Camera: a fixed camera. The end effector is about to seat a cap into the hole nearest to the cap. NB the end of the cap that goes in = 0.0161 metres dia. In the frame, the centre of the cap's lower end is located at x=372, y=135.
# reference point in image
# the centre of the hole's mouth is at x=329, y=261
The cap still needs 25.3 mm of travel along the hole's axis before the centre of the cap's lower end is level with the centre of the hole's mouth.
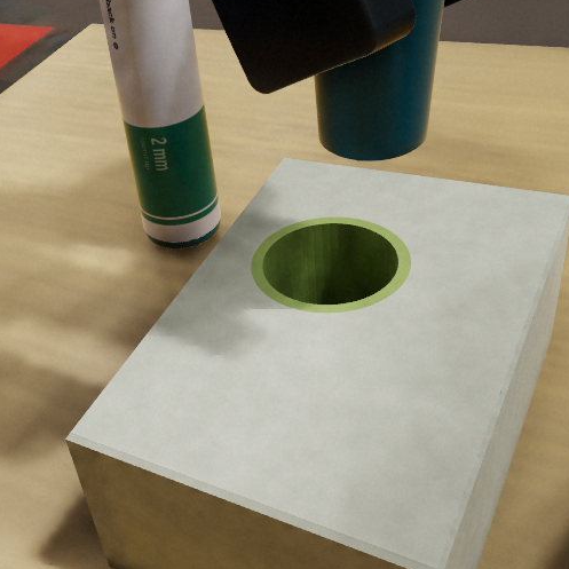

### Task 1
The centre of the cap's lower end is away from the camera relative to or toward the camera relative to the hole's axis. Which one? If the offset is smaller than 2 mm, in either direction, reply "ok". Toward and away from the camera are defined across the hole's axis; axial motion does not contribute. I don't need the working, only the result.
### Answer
toward
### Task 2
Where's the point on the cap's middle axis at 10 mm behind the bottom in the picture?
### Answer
x=373, y=66
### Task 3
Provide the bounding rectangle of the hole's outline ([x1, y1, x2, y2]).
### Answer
[262, 223, 398, 304]
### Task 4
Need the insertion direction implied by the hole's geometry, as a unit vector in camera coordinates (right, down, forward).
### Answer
[0.20, 0.77, 0.60]
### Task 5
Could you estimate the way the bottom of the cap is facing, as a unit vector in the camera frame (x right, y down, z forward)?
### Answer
[0.18, 0.77, 0.61]
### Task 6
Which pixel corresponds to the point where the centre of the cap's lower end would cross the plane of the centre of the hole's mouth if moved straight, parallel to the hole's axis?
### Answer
x=372, y=281
